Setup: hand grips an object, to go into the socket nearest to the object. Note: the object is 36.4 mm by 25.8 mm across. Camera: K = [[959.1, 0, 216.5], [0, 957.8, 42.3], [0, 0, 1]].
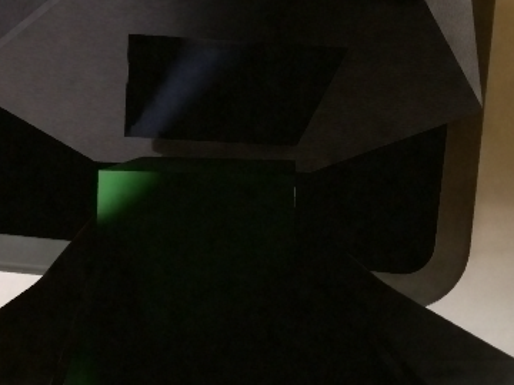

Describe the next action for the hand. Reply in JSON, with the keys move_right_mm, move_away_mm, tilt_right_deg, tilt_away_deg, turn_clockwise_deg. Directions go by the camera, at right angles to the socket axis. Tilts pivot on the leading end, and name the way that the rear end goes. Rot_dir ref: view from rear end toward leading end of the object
{"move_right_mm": 2.0, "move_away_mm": -4.1, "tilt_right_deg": 0, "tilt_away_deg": -22, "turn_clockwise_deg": 10}
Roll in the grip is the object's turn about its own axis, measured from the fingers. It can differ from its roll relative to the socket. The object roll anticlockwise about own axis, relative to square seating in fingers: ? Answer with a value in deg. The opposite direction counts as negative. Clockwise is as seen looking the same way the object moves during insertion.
+9
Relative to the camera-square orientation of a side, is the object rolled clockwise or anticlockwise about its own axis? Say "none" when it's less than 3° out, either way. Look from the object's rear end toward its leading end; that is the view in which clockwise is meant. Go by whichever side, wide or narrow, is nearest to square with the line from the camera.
anticlockwise
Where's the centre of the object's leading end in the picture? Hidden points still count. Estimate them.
[208, 164]
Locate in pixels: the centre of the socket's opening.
[223, 97]
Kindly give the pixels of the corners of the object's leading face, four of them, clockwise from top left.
[98, 170], [142, 156], [295, 160], [295, 175]
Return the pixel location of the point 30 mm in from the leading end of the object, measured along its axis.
[204, 369]
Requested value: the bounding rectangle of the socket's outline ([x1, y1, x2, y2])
[124, 33, 349, 145]
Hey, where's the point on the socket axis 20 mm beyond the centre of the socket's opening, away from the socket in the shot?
[221, 229]
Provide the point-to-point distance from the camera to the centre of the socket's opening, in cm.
14.4 cm
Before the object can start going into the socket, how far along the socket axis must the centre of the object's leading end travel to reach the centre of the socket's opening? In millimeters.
9.2 mm
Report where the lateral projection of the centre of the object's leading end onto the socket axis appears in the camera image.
[222, 156]
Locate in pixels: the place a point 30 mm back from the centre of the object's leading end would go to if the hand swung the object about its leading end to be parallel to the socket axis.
[203, 375]
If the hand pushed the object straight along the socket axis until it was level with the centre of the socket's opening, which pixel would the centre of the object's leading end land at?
[210, 107]
